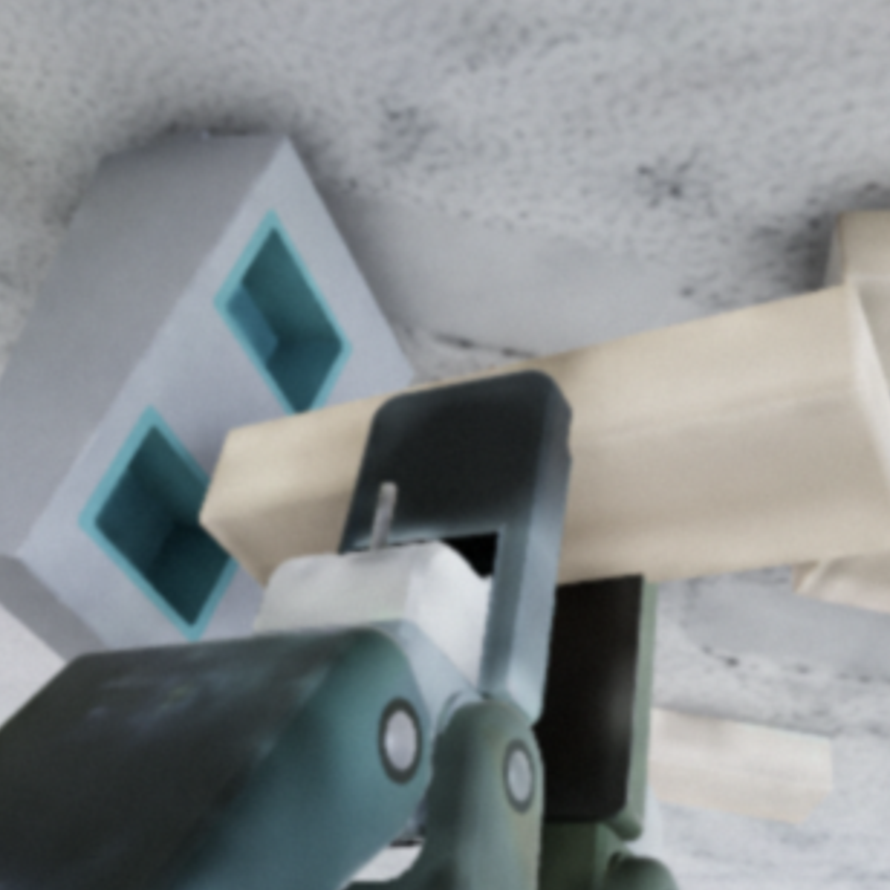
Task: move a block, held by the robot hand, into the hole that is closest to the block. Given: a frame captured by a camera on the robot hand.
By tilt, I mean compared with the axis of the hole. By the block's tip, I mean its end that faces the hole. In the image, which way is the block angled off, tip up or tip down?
Tip down

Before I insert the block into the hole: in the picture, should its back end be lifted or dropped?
Dropped

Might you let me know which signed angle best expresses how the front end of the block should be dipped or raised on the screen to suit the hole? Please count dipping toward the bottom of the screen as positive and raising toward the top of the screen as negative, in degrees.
-16°

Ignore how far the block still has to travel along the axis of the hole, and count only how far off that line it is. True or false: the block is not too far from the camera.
True

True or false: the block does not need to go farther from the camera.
False

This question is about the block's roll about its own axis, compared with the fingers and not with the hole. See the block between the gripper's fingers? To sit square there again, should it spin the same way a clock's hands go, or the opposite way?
It should spin the opposite way to a clock's hands, by 2°.

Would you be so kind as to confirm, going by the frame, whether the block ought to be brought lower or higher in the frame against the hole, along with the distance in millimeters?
Lower, 1.5 mm

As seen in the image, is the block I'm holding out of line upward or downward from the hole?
upward
